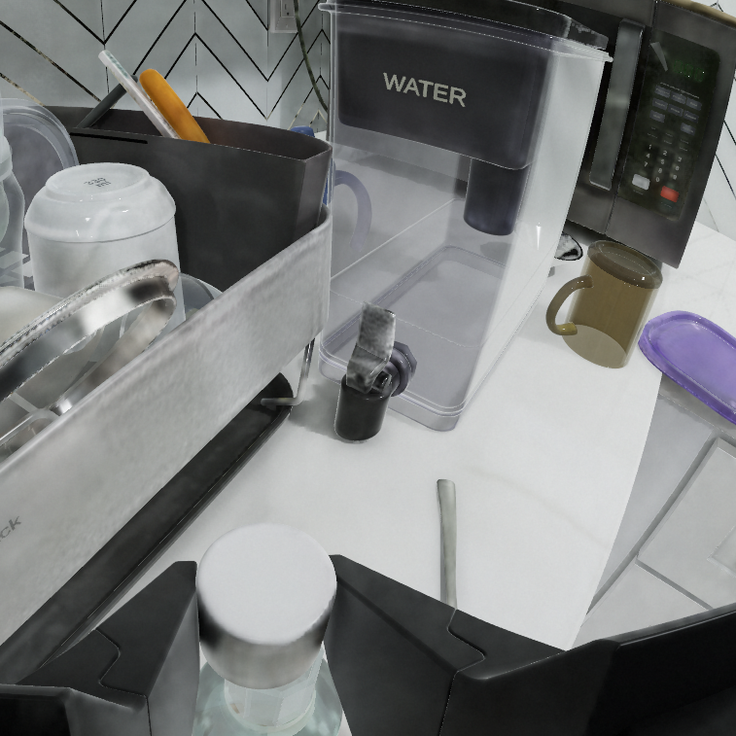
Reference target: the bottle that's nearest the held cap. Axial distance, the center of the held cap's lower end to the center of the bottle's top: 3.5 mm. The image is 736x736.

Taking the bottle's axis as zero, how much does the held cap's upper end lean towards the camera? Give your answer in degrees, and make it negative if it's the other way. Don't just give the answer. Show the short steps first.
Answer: If it were straight, the held cap would be seen about 28° from end-on
It's seen about 25° from end-on
Its upper end leans 28 - 25 = 3° closer to the camera, so its lower end points farther from the camera
So: 3
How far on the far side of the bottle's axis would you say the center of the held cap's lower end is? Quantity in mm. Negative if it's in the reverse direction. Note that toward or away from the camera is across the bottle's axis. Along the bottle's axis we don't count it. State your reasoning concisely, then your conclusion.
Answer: Lower end at x=260, y=633, bottle at x=277, y=655
Gap along the axis ≈ 3.5 mm
Pushed straight on, it lands at x=259, y=641
Its miss has a component of 11.1 px farther from the camera
Scale that way ≈ 4.63 px/mm
Offset = 11.1 / 4.63 = 2.4 mm
So: 2.4
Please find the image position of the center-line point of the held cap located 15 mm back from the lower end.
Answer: x=264, y=595
